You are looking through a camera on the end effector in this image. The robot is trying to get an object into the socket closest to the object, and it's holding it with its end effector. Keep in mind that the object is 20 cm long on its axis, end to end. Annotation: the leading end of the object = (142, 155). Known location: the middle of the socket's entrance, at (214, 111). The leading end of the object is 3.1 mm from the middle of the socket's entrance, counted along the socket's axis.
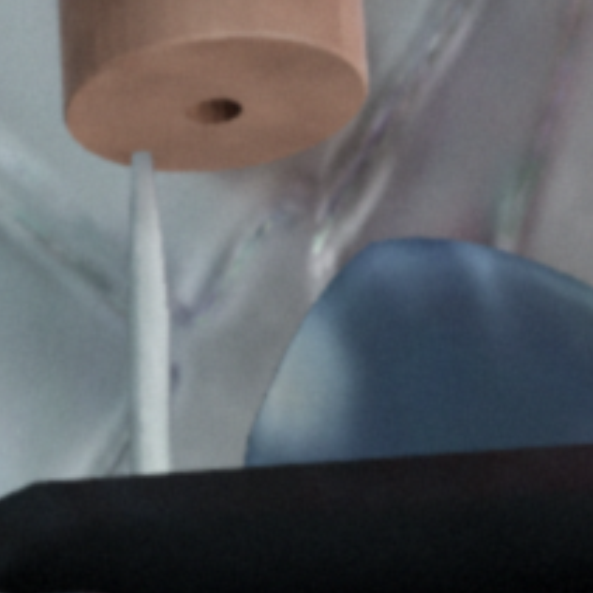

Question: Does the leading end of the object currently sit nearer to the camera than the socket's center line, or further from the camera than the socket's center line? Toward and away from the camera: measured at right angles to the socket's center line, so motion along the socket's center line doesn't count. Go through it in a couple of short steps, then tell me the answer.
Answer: Leading end at (142, 155), socket at (214, 111)
Gap along the axis ≈ 3.1 mm
Pushed straight in, it lands at (140, 134)
Its miss has a component of 16.4 px further from the camera
Scale that way ≈ 3.17 px/mm
Offset = 16.4 / 3.17 = 5.2 mm
So: further
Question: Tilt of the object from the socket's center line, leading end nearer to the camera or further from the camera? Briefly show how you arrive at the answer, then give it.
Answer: If it were straight, the object would be seen about 67° from end-on
It's seen about 63° from end-on
Its back end leans 67 - 63 = 4° nearer to the camera, so its leading end points further from the camera
So: further
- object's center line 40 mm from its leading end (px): (150, 432)
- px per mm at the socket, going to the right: 7.4
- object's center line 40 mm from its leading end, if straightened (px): (156, 437)
